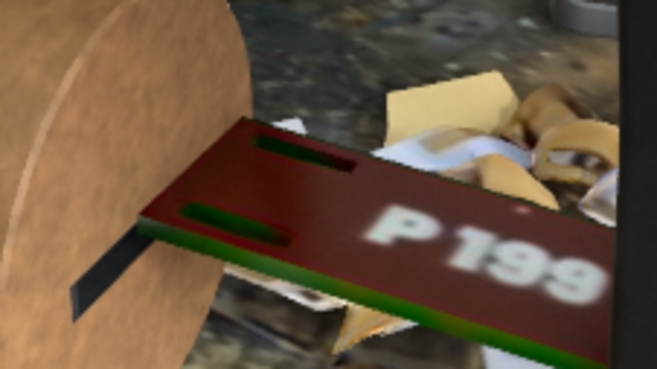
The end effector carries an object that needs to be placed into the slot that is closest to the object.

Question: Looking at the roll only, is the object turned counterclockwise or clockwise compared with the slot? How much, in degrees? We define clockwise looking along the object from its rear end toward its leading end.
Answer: 1° clockwise
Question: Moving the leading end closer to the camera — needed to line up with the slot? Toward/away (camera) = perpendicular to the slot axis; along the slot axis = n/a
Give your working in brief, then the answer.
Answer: Leading end at x=192, y=171, slot at x=144, y=233
Gap along the axis ≈ 0.1 mm
Pushed straight in, it lands at x=192, y=171
Its miss has a component of 28.1 px farther from the camera
Scale that way ≈ 3.28 px/mm
Offset = 28.1 / 3.28 = 8.6 mm
Answer: yes
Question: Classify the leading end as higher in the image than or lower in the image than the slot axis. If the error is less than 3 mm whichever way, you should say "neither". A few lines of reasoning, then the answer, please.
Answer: Leading end at x=192, y=171, slot at x=144, y=233
Gap along the axis ≈ 0.1 mm
Pushed straight in, it lands at x=192, y=171
Its miss has a component of 74.1 px up in the image
Scale that way ≈ 8.08 px/mm
Offset = 74.1 / 8.08 = 9.2 mm
Answer: higher
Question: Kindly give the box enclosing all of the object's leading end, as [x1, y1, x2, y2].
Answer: [136, 115, 242, 233]
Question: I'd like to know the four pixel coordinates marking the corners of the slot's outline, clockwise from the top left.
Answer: x=76, y=282, x=203, y=159, x=202, y=191, x=78, y=316
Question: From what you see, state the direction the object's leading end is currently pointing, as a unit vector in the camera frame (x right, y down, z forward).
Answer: [-0.93, -0.32, 0.20]
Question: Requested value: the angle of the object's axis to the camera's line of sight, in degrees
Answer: 67
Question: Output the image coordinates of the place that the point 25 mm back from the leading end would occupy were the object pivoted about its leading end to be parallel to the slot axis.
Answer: x=373, y=229
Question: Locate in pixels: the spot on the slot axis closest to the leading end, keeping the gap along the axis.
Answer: x=145, y=233
